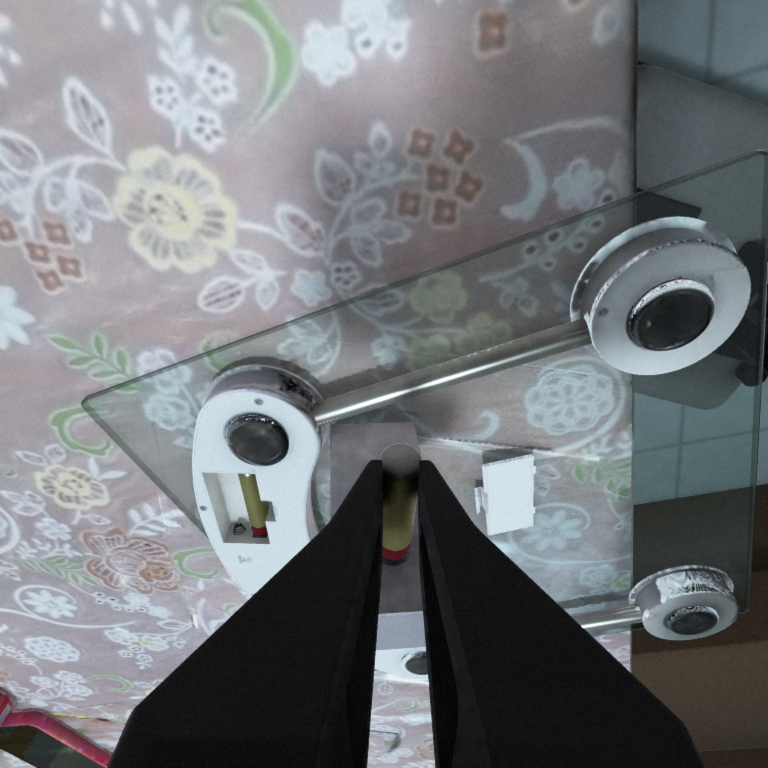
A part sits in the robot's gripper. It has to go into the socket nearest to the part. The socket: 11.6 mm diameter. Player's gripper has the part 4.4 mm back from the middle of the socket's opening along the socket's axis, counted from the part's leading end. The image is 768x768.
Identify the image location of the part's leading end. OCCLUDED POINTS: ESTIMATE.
(393, 547)
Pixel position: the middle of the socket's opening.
(392, 549)
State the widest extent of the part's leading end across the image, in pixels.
31
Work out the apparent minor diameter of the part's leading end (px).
28
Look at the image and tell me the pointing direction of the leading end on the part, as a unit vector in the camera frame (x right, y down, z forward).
[-0.03, 0.72, 0.69]
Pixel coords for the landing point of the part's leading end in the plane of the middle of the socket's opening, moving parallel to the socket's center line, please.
(393, 555)
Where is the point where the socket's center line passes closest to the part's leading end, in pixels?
(393, 540)
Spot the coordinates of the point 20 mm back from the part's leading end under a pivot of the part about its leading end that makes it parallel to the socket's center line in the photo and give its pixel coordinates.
(397, 503)
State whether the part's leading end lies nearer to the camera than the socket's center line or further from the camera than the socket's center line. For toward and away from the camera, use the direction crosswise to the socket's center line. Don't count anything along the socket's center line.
nearer
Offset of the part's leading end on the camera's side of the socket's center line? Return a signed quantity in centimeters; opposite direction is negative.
0.2
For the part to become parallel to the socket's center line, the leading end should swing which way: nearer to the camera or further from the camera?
nearer
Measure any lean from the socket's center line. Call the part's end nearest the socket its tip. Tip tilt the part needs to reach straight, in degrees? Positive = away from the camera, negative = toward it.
-8°
